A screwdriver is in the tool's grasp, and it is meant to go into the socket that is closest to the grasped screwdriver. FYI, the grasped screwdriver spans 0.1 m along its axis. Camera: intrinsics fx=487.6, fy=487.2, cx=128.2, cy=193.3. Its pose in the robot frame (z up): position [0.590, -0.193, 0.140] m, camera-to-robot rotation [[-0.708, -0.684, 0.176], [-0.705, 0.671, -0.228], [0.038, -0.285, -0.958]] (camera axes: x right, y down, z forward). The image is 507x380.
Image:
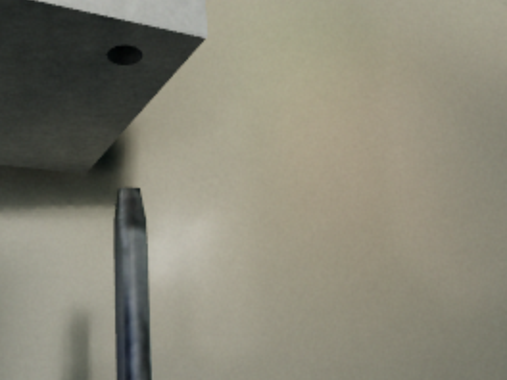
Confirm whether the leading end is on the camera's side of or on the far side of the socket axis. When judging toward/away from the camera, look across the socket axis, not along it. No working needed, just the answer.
Camera's side

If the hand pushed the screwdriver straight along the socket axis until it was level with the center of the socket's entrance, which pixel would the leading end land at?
[127, 47]

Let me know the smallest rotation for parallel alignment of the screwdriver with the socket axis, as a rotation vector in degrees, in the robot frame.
[2, 2, 0]

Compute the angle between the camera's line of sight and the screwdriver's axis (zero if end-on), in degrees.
76 deg

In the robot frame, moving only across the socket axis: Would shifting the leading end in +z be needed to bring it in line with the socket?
No

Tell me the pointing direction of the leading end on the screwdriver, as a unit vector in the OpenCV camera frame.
[-0.01, -0.97, 0.23]

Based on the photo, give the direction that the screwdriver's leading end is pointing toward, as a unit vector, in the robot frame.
[0.71, -0.70, 0.05]

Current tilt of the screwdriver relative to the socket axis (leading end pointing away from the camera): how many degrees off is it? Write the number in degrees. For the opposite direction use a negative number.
-3

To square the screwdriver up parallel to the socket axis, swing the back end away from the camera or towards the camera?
Towards

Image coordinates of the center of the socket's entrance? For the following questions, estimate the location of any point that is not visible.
[124, 55]

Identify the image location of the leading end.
[129, 188]

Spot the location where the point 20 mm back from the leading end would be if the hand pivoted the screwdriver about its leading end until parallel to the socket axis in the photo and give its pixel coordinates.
[131, 320]

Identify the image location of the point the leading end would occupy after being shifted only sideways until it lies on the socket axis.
[126, 192]

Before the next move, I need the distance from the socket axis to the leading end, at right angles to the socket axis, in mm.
2.5 mm

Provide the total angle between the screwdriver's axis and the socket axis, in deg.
3 deg
